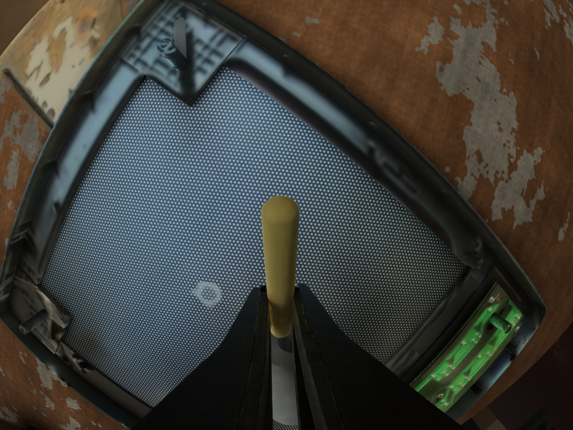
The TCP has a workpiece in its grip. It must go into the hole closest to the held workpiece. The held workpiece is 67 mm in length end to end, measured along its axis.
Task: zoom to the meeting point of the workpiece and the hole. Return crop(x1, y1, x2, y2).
crop(210, 260, 340, 390)
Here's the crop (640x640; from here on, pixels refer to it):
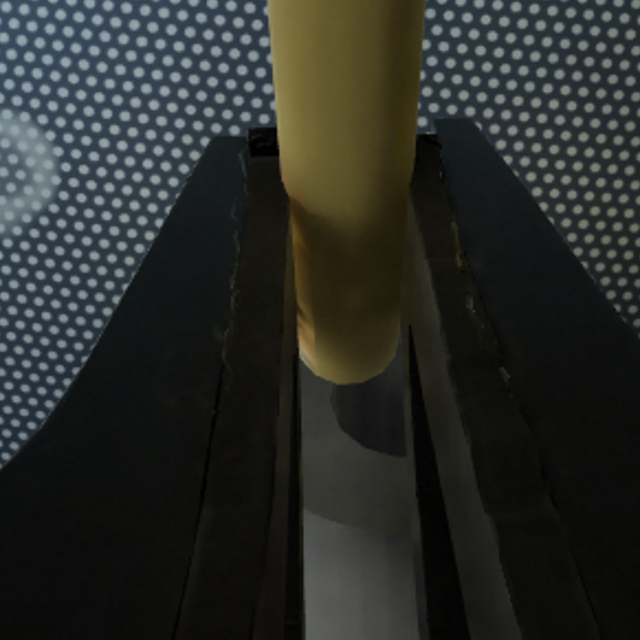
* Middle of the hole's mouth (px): x=408, y=397
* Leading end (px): x=347, y=346
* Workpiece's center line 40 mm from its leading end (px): x=346, y=82
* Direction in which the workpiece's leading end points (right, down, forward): [-0.01, 0.69, 0.72]
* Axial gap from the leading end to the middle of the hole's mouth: 6 mm
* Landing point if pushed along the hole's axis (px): x=349, y=396
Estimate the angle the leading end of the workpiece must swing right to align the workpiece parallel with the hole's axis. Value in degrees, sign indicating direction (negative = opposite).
1
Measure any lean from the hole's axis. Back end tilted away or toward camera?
toward
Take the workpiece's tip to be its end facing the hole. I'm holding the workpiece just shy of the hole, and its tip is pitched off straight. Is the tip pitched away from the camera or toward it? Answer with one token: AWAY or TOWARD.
AWAY
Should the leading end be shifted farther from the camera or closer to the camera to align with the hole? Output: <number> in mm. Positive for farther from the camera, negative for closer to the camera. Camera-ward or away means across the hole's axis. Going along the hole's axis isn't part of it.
0
